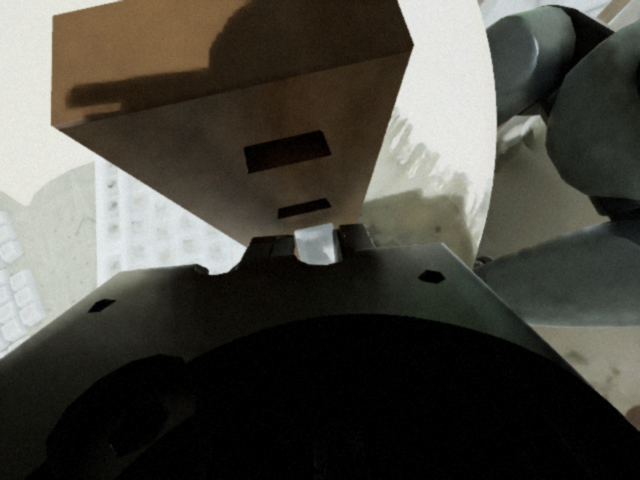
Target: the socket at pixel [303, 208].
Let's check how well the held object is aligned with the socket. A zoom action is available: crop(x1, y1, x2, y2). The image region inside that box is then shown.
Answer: crop(250, 160, 360, 270)
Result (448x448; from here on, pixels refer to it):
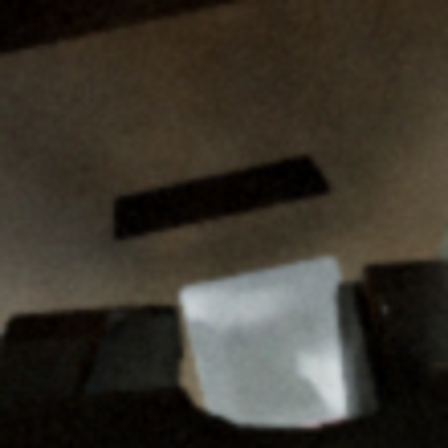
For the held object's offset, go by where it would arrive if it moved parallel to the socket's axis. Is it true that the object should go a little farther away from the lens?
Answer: No
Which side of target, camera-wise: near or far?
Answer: Far.
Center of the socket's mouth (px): (218, 197)
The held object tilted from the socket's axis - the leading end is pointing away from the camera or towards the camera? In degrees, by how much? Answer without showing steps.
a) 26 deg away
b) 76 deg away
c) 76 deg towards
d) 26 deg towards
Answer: d
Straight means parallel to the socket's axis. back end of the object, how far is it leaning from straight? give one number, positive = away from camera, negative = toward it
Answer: +26°
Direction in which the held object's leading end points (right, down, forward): [-0.21, -0.95, -0.21]
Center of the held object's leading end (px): (257, 276)
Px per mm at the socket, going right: 11.6
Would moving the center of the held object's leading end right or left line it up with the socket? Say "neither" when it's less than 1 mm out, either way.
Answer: Left
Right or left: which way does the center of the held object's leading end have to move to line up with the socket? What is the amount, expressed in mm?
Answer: 2 mm left
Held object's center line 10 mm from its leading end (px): (278, 373)
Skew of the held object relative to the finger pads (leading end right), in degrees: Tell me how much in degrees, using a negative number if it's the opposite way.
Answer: -6
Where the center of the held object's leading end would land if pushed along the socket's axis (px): (249, 239)
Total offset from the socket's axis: 13 mm
